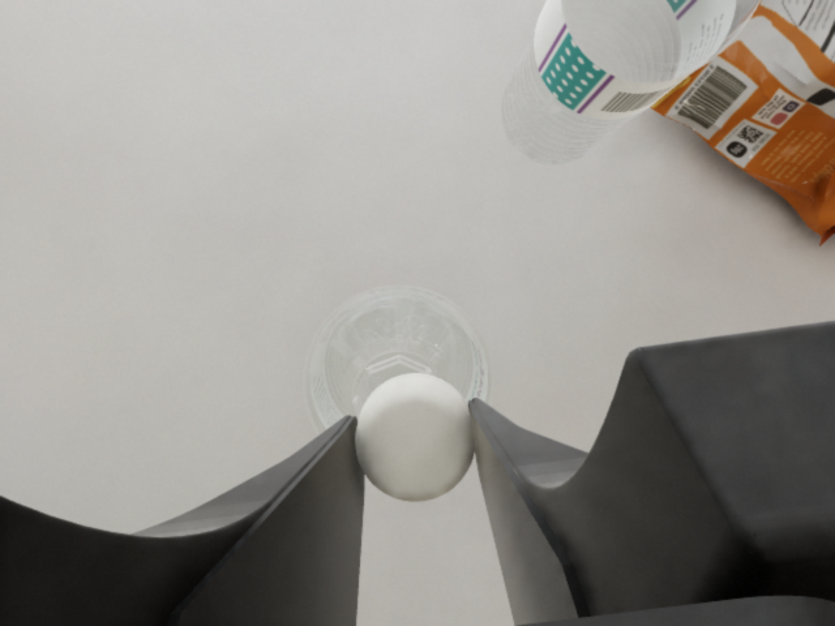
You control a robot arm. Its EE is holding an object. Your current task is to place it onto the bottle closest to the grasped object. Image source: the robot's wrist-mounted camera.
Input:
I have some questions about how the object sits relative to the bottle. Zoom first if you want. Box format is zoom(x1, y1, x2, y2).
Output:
zoom(280, 320, 520, 560)
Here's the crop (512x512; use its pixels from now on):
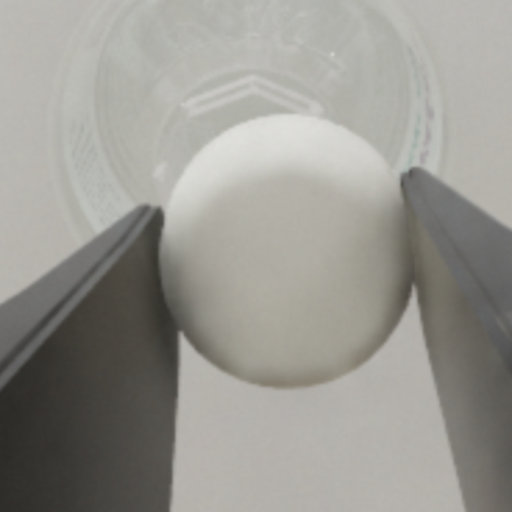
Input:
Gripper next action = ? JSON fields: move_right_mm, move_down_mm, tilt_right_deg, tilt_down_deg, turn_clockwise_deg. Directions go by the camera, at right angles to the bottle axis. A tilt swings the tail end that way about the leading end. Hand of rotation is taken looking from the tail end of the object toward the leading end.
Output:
{"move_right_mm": -4.2, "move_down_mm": -5.9, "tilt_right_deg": 2, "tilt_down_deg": -5, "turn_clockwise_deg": 0}
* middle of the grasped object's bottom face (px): (288, 235)
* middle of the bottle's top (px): (252, 179)
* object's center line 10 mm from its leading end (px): (286, 263)
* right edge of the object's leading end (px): (411, 236)
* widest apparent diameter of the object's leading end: 246 px
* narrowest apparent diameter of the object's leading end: 238 px
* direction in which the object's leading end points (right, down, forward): [0.02, -0.10, 0.99]
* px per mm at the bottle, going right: 8.4
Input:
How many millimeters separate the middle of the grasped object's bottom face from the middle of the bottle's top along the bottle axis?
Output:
Unclear from nearly end-on: about 0 to 15 mm. A side view would settle it.
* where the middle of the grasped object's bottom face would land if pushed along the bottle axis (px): (287, 228)
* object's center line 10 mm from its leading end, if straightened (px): (290, 256)
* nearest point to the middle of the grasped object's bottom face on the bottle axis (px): (251, 184)
